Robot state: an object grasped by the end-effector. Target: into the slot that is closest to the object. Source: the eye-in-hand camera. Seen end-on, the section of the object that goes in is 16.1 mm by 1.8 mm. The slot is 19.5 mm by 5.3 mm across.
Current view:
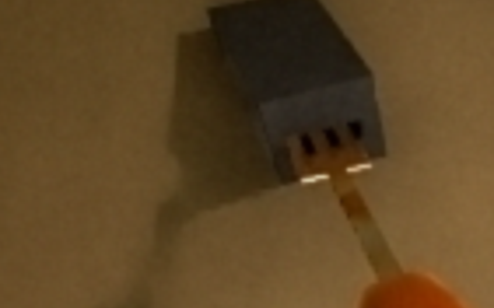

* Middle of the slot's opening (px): [327, 138]
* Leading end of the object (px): [315, 131]
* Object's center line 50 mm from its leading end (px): [360, 212]
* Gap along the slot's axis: 13 mm
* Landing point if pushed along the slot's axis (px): [299, 105]

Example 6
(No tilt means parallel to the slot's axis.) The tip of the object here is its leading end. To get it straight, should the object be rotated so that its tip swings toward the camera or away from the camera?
Toward the camera

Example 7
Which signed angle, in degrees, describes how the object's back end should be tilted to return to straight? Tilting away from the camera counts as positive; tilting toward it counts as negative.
+14°

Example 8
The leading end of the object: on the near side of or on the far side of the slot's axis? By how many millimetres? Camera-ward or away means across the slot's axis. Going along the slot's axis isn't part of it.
Near side, 11 mm

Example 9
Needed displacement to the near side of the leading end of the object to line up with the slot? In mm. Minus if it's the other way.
-11
